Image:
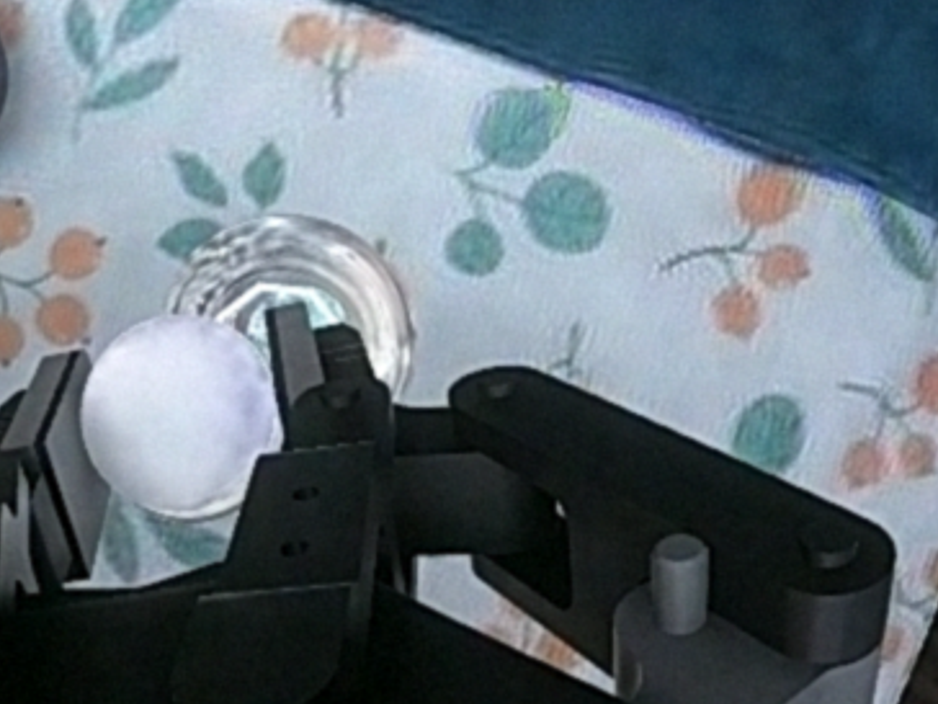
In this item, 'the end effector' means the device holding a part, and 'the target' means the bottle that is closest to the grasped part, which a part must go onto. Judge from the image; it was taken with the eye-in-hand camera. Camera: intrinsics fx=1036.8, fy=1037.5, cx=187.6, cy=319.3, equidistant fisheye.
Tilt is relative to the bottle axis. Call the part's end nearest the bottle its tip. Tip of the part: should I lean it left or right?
Left.
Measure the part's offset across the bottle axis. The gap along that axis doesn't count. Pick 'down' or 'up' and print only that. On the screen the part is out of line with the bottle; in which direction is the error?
down
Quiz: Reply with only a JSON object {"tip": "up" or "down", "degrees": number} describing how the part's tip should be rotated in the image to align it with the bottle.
{"tip": "up", "degrees": 15}
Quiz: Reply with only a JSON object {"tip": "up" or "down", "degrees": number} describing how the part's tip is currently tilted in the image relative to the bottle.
{"tip": "down", "degrees": 15}
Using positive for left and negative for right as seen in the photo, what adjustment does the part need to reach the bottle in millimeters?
-12.7 mm
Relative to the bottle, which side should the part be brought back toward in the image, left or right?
Right
